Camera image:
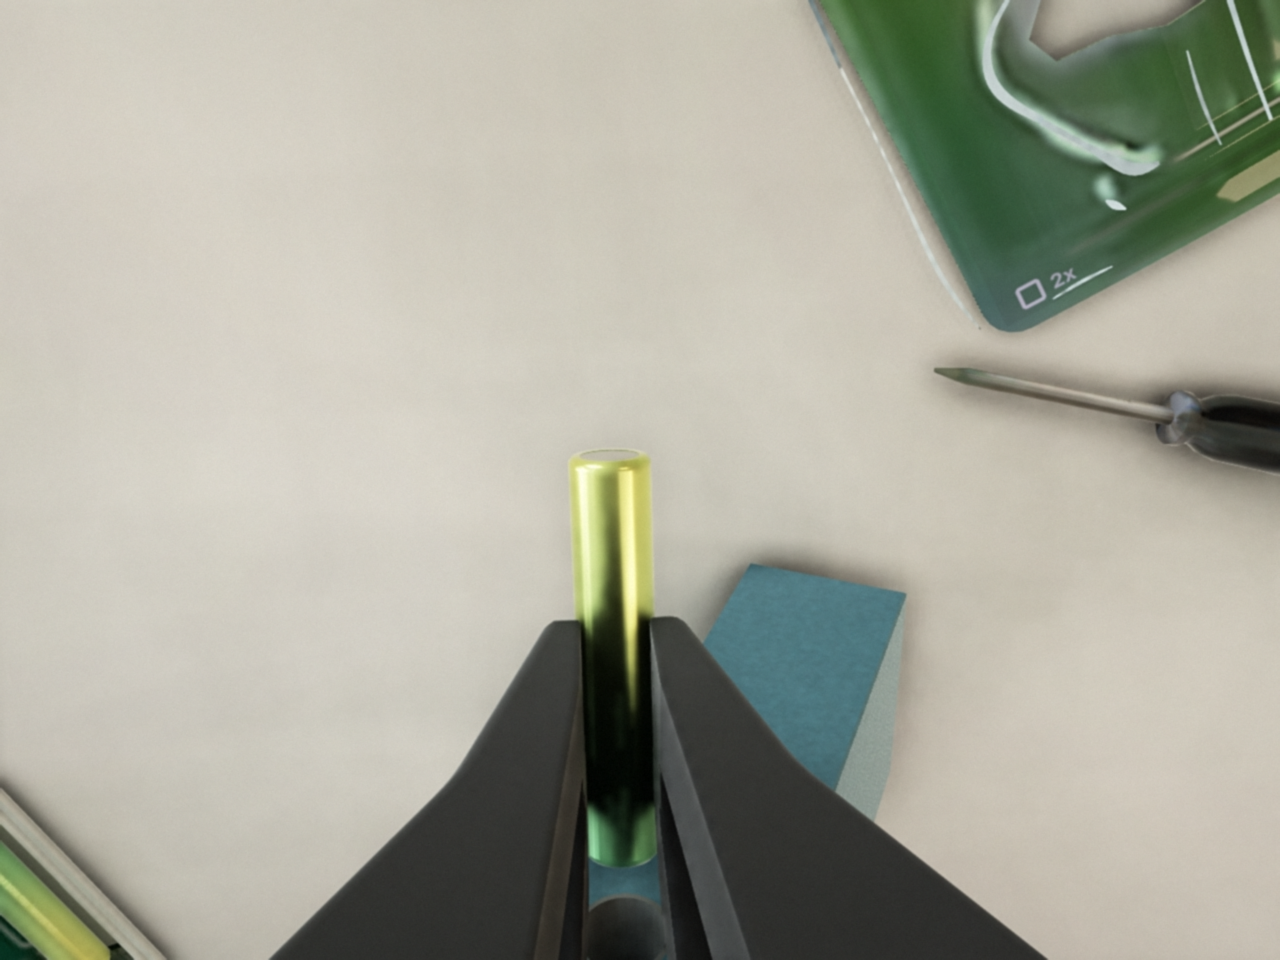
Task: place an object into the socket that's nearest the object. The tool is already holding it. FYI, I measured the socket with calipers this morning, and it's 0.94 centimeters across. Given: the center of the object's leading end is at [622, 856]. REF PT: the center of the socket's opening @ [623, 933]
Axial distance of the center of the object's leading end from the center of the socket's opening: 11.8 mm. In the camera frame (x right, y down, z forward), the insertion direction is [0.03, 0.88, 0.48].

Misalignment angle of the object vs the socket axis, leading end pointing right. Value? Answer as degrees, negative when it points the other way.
-1.4
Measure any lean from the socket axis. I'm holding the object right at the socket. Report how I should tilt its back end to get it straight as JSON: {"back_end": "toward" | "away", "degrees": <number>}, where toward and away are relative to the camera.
{"back_end": "toward", "degrees": 16.4}
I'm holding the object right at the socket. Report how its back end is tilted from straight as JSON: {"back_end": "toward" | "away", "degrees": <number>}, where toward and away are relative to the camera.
{"back_end": "away", "degrees": 16.4}
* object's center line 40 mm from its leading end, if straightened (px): [602, 516]
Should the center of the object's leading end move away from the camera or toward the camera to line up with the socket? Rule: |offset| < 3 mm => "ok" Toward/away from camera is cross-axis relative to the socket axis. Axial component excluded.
ok
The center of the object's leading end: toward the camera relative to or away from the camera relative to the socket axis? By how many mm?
toward, 0.4 mm
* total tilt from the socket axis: 16.5 degrees
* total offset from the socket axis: 0.6 mm
